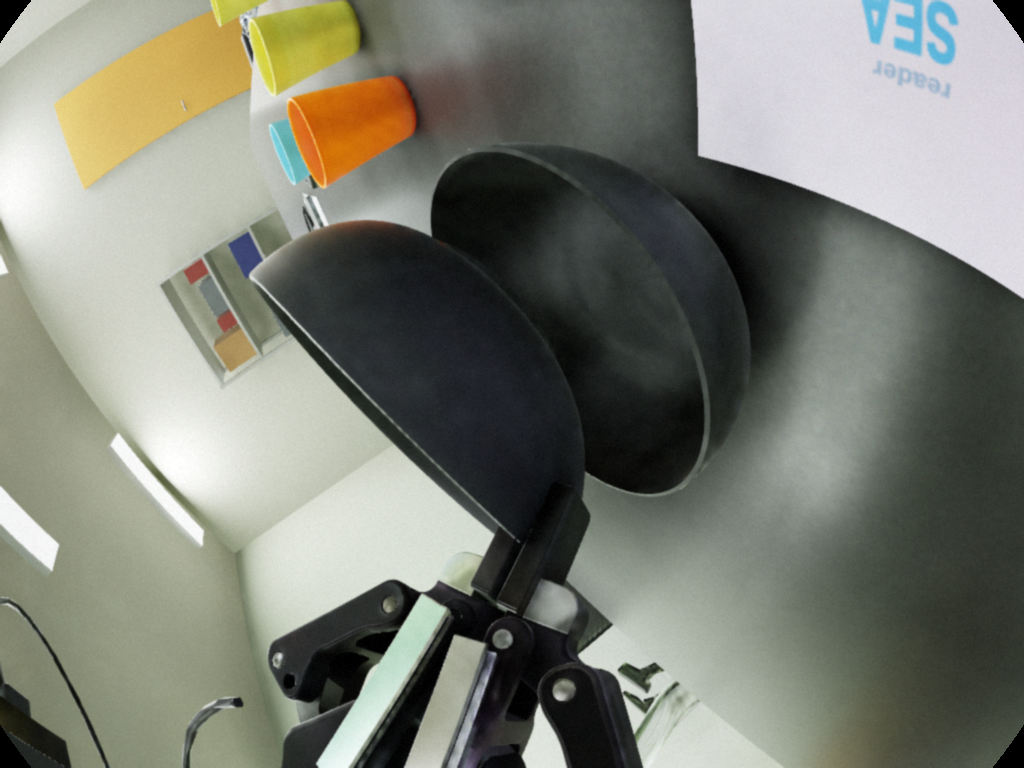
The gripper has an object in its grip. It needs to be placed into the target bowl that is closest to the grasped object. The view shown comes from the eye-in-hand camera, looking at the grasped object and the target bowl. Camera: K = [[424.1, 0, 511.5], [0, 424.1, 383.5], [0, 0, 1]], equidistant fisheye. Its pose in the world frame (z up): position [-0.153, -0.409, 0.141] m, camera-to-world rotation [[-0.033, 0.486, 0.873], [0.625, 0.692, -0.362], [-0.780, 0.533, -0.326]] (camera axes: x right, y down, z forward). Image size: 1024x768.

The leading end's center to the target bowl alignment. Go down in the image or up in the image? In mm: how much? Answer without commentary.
Down, 22.2 mm

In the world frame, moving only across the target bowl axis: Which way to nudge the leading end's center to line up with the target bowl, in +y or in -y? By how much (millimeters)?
+y, 27.3 mm

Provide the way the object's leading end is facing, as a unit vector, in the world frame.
[-0.08, -0.19, -0.98]

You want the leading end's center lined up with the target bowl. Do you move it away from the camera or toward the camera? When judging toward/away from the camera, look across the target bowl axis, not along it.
Toward

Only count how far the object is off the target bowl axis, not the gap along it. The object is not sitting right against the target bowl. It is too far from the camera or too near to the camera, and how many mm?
Too far from the camera, by 16.2 mm.

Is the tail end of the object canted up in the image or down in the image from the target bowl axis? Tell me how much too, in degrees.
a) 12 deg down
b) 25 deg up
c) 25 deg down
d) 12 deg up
a

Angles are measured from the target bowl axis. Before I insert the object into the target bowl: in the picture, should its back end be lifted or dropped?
Lifted

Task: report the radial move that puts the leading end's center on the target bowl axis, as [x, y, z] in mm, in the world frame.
[-3.4, 27.3, 0.0]

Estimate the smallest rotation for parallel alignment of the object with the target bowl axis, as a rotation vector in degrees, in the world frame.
[11, -5, 0]

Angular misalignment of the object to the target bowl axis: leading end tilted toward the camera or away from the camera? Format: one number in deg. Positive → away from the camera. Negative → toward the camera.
1

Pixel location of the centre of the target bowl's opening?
(542, 341)

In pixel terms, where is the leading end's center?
(477, 322)

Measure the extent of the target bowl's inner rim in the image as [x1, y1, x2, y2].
[437, 153, 703, 493]

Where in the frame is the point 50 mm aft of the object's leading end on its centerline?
(399, 400)

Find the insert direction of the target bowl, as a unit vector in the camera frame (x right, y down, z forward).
[0.78, -0.53, 0.33]

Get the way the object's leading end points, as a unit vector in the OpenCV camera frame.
[0.64, -0.70, 0.32]

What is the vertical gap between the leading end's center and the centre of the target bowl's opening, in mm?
14.6 mm

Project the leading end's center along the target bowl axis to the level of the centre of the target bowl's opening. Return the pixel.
(503, 307)
